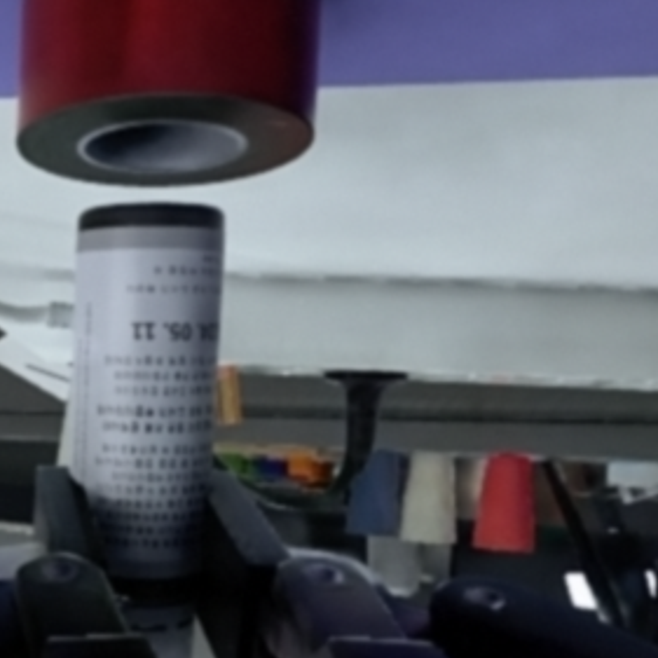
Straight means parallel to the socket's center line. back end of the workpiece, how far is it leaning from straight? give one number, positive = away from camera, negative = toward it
+8°
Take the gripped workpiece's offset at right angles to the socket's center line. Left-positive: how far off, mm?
1.0 mm
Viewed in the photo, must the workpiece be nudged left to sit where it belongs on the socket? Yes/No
No
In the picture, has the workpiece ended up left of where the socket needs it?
Yes
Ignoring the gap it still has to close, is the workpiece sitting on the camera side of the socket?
Yes
